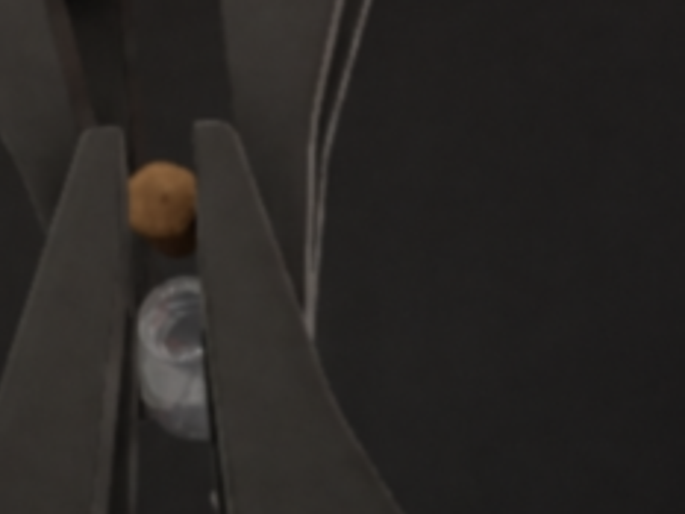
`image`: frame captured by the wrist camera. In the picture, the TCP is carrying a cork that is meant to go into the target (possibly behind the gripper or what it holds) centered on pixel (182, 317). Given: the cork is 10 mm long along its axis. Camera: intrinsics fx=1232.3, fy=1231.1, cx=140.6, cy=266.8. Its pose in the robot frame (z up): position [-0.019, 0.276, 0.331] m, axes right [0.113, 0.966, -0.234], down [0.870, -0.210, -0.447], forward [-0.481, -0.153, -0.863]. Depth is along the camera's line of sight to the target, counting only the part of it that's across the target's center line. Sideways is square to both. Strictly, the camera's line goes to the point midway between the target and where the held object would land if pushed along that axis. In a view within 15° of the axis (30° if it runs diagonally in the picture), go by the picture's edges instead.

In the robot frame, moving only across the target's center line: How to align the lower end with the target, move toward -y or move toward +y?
-y

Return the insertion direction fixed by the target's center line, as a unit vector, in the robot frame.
[0.00, 0.00, -1.00]

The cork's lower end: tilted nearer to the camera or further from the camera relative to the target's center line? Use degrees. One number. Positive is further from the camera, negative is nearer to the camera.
+7

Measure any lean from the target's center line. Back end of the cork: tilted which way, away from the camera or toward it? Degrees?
Toward the camera, 7°

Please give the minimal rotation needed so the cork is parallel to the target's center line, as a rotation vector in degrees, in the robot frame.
[-1, -8, 0]

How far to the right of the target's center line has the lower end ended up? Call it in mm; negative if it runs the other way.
+3.4

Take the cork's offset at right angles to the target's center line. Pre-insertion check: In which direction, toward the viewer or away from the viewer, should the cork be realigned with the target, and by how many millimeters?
Toward the viewer, 2.0 mm

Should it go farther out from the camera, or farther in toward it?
Farther in toward the camera, 2.0 mm.

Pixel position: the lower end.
[180, 235]

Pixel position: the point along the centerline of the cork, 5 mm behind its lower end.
[169, 217]

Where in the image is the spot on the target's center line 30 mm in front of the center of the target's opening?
[112, 176]

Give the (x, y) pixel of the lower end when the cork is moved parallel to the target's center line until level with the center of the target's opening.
[204, 289]

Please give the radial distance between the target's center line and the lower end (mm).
3.9
